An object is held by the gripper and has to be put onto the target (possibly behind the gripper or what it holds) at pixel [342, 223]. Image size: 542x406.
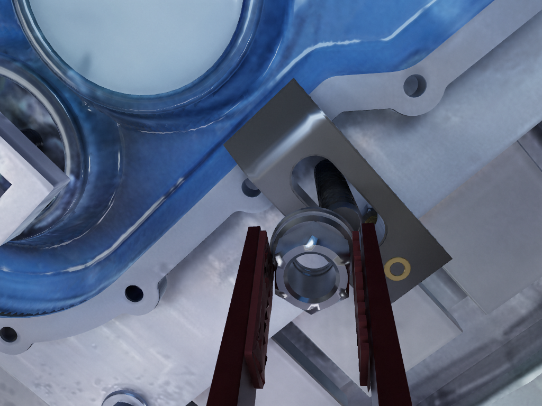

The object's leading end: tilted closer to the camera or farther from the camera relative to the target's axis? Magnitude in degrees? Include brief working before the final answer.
Leading end at [313, 249]
20 mm back along its center line: [311, 271]
If it were straight, that would be at [315, 273]
The difference has a component of 2.1 px closer to the camera
At about 2.86 px/mm, that's 2.1 / 2.86 = 0.7 mm
Its back end leans asin(0.7 / 20) = 2° that way, so its leading end points farther from the camera
=> 2° farther
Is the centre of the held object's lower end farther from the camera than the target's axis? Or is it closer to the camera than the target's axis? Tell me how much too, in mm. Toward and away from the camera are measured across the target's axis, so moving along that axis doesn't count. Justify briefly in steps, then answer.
Leading end at [313, 249], target at [342, 223]
Gap along the axis ≈ 2.8 mm
Pushed straight on, it lands at [313, 246]
Its miss has a component of 17.2 px farther from the camera
Scale that way ≈ 2.56 px/mm
Offset = 17.2 / 2.56 = 6.7 mm
=> 6.7 mm farther
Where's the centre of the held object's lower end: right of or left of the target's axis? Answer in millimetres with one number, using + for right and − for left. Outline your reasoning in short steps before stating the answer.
Leading end at [313, 249], target at [342, 223]
Gap along the axis ≈ 2.8 mm
Pushed straight on, it lands at [313, 246]
Its miss has a component of 33.0 px left
Scale that way ≈ 2.75 px/mm
Offset = 33.0 / 2.75 = 12.0 mm
=> -12.0
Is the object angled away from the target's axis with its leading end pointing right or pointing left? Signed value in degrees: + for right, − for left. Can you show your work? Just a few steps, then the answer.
Leading end at [313, 249]
20 mm back along its center line: [311, 271]
If it were straight, that would be at [315, 273]
The difference has a component of 3.6 px left
At about 3.12 px/mm, that's 3.6 / 3.12 = 1.2 mm
Its back end leans asin(1.2 / 20) = 3° that way, so its leading end points right
=> +3
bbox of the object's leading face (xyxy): [270, 207, 358, 289]
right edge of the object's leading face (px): [357, 242]
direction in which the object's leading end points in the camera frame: [0.12, -0.26, 0.96]
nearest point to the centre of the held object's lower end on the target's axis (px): [343, 226]
